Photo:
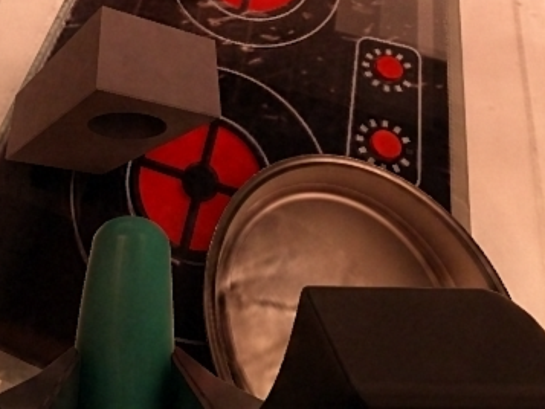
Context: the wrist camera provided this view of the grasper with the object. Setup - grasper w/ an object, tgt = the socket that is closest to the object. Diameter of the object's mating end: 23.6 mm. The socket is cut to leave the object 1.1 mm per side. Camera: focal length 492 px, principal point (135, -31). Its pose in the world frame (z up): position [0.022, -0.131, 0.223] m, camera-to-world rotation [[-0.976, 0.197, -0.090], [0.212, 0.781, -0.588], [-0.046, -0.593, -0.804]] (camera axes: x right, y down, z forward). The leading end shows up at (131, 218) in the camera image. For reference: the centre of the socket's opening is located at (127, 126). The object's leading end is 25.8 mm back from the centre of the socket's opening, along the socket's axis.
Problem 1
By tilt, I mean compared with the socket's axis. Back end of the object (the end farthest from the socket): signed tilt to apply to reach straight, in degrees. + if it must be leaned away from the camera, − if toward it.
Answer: 5°

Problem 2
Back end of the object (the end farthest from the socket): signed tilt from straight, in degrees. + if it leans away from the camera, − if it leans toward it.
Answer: -5°
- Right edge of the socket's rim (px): (167, 127)

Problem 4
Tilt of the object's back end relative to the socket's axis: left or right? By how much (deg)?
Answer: 1 deg left

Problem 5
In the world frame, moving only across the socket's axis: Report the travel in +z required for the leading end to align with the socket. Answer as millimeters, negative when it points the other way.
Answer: 5.3
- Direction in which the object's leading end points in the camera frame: [0.03, -0.75, 0.66]

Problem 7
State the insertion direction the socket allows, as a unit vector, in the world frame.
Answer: [-0.23, -0.97, 0.00]

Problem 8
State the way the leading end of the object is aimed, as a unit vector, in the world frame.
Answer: [-0.24, -0.97, -0.09]
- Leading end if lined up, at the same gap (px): (124, 214)

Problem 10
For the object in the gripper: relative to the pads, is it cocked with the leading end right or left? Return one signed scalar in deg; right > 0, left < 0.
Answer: 1
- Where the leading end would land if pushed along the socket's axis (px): (133, 132)
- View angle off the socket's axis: 71 deg

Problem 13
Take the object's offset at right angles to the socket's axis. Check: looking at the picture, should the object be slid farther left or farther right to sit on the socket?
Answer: Farther left
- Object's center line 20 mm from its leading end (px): (129, 297)
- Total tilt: 5 deg
